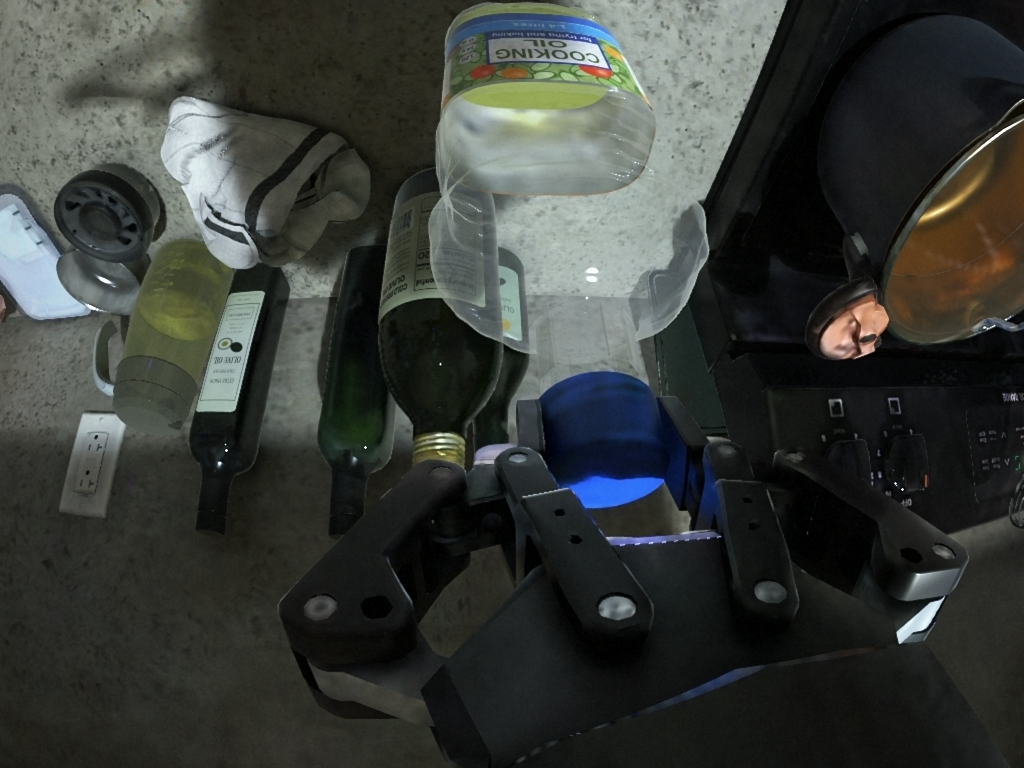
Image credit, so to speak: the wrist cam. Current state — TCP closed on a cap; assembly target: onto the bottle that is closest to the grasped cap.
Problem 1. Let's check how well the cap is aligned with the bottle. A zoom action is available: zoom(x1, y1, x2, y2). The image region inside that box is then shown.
zoom(490, 270, 720, 500)
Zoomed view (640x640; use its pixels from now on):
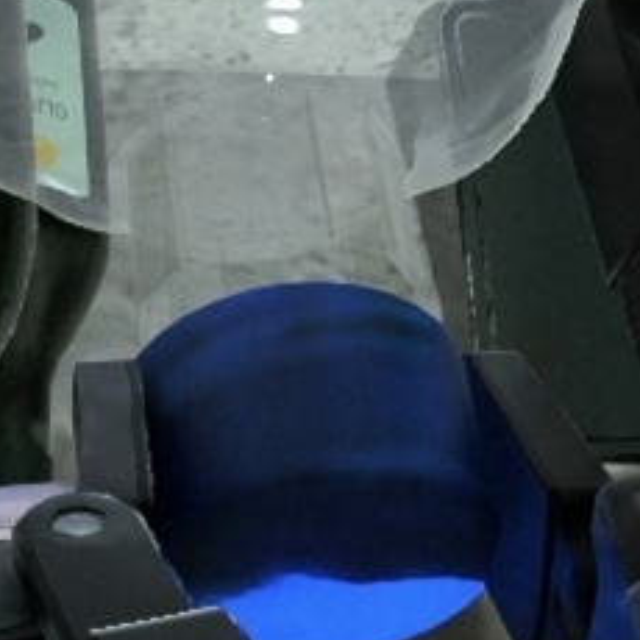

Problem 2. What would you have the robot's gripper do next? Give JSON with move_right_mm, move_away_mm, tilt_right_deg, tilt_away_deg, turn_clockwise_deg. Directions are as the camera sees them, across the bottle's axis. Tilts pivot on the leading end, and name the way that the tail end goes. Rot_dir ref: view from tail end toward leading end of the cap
{"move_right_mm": 0.2, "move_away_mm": -0.2, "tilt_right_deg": -1, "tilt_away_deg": 12, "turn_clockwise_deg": 0}

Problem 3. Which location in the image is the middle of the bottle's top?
(281, 314)

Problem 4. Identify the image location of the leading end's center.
(290, 392)

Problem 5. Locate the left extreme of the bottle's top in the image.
(136, 335)

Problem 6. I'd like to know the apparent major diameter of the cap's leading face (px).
345 px

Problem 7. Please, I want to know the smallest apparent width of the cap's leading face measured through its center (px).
209 px

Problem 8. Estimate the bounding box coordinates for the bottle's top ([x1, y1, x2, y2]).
[137, 236, 422, 380]

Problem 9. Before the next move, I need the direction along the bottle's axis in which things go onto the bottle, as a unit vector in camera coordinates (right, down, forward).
[-0.05, -0.87, 0.49]

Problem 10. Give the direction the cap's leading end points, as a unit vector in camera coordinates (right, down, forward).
[-0.02, -0.76, 0.65]

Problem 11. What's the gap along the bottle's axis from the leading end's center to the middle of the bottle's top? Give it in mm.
10.7 mm

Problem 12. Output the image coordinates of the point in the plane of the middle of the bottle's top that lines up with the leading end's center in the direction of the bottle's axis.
(280, 315)

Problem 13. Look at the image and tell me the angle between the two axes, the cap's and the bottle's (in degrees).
12°
